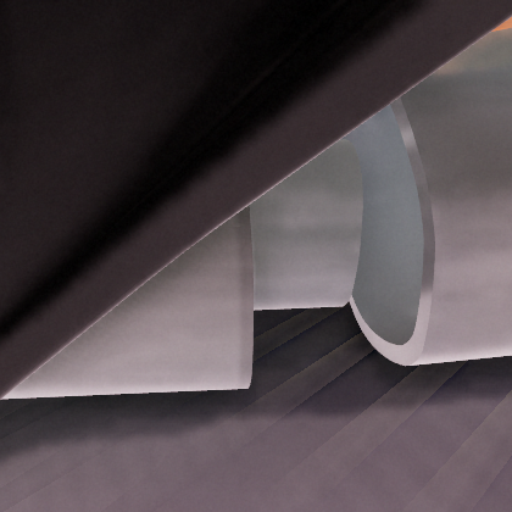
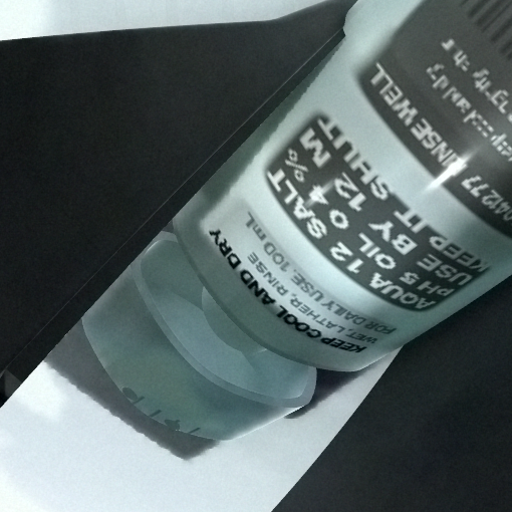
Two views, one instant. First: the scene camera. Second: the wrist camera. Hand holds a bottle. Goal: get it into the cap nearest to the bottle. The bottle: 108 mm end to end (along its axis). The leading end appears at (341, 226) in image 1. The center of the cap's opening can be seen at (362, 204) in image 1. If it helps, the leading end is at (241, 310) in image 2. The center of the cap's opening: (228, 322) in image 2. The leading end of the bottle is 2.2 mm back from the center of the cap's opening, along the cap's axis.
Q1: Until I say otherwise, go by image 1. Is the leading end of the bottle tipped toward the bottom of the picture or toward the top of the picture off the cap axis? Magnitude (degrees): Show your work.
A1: Leading end at (341, 226)
10 mm back along its center line: (254, 229)
If it were straight, that would be at (254, 237)
The difference has a component of 7.6 px toward the top of the picture
At about 9.1 px/mm, that's 7.6 / 9.1 = 0.8 mm
Its tail end leans asin(0.8 / 10) = 5° that way, so its leading end points toward the bottom of the picture
Answer: 5 deg down
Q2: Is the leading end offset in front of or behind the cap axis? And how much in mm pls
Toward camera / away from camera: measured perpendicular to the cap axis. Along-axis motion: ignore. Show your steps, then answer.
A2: Image 1: leading end at (341, 226), cap at (362, 204)
Image 2: leading end at (241, 310), cap at (228, 322)
Let g be the gap along the axis, d the offset away from image 1's camera, and s the offset downward in image 1
s ≈ 2.1 mm
In image 1 it looks 2.5 mm out along the axis: 0.97 g + 0.24 d = 2.5
In image 2 it looks -0.4 mm across the axis (down is positive): 0.76 d - 0.65 s = -0.4
Solving: g = 2.3 mm, d = 1.3 mm
Answer: 1.3 mm behind
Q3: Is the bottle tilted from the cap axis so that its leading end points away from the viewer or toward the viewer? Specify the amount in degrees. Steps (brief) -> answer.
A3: If it were straight, the bottle would be seen about 78° from end-on
It's seen about 74° from end-on
Its tail end leans 78 - 74 = 4° toward the viewer, so its leading end points away from the viewer
Answer: 4 deg away
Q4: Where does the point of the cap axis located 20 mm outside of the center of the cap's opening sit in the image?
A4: (183, 227)
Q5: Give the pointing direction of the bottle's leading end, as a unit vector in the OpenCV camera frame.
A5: [1.00, -0.05, 0.05]
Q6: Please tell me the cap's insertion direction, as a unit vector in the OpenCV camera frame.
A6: [0.99, -0.12, -0.04]
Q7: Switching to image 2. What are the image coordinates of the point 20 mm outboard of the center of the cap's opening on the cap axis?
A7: (298, 269)
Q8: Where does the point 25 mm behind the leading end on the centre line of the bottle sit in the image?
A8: (325, 246)
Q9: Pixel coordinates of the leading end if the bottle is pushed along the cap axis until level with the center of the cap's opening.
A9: (234, 315)
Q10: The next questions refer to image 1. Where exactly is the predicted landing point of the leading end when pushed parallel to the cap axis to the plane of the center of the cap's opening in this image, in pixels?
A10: (360, 224)
